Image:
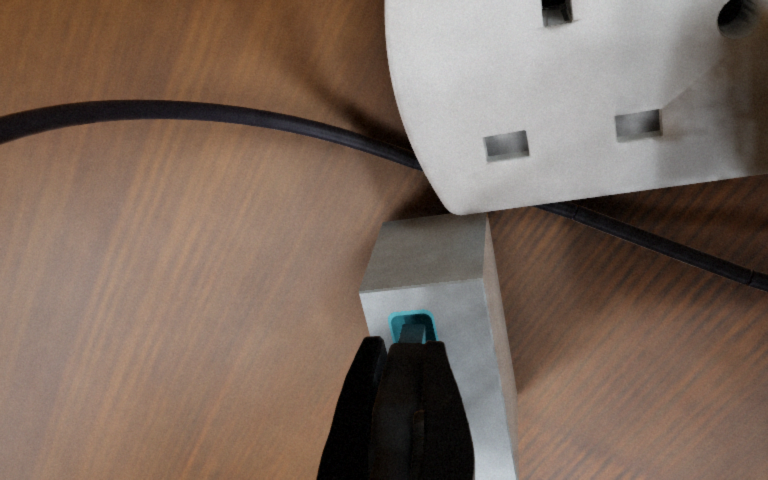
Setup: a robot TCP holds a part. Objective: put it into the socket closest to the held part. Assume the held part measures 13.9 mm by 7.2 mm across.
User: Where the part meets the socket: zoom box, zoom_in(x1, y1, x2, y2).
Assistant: zoom_in(300, 250, 530, 480)
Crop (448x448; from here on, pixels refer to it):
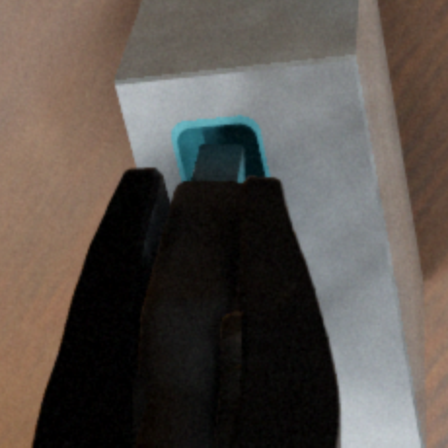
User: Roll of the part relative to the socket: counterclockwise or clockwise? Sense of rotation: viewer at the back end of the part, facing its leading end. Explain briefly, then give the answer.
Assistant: Across its leading end, its midline runs from (200, 199) to (245, 200)
Matched to the socket, that would run from (201, 202) to (244, 197)
So it's rolled about 9° clockwise
Final answer: clockwise
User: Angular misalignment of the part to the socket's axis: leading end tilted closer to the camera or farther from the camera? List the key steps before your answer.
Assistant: Leading end at (222, 200)
30 mm back along its center line: (192, 359)
If it were straight, that would be at (181, 417)
The difference has a component of 54.0 px closer to the camera
At about 9.23 px/mm, that's 54.0 / 9.23 = 5.9 mm
Its back end leans asin(5.9 / 30) = 11° that way, so its leading end points farther from the camera
Final answer: farther
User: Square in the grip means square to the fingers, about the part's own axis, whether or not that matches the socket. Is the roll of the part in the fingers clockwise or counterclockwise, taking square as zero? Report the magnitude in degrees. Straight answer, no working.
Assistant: counterclockwise, 1°
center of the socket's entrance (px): (227, 187)
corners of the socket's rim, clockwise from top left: (173, 129), (253, 121), (279, 243), (202, 249)
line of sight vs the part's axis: 25°
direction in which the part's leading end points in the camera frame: [0.12, -0.28, 0.95]
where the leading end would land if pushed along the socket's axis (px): (225, 186)
